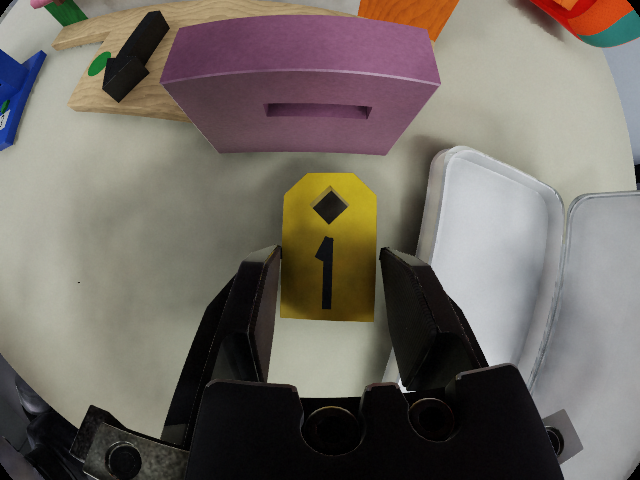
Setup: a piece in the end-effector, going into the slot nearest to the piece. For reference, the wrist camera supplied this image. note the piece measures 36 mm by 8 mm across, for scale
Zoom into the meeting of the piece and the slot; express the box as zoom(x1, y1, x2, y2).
zoom(150, 20, 510, 380)
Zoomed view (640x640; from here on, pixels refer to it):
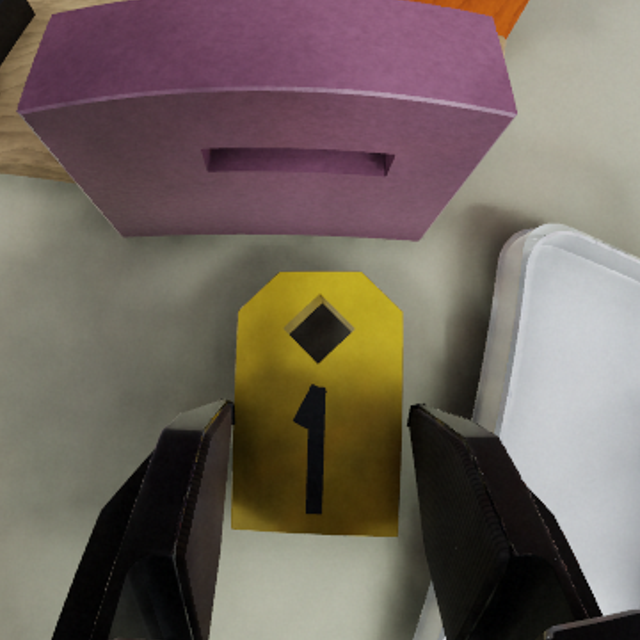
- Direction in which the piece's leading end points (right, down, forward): [0.03, -1.00, 0.07]
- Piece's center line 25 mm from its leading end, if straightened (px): [320, 386]
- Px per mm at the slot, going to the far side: 2.5
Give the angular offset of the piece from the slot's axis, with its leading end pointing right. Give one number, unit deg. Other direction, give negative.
1
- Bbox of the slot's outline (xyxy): [200, 148, 395, 176]
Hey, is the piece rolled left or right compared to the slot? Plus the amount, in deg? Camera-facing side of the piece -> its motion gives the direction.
9° left
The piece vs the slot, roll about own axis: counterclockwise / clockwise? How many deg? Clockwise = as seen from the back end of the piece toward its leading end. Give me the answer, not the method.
9° counterclockwise
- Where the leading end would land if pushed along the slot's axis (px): [321, 204]
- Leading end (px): [321, 276]
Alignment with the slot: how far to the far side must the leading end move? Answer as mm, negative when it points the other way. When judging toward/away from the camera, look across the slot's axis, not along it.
-20.4
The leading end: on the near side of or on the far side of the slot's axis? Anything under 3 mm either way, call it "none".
Far side
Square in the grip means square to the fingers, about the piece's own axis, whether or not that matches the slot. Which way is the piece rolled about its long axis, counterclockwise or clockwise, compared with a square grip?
Counterclockwise
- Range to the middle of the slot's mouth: 9.8 cm
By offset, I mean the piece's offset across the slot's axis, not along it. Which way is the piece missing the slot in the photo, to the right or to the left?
It's missing it to the right.
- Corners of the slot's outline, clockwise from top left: [200, 148], [395, 154], [386, 176], [207, 172]
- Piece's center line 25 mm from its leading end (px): [319, 385]
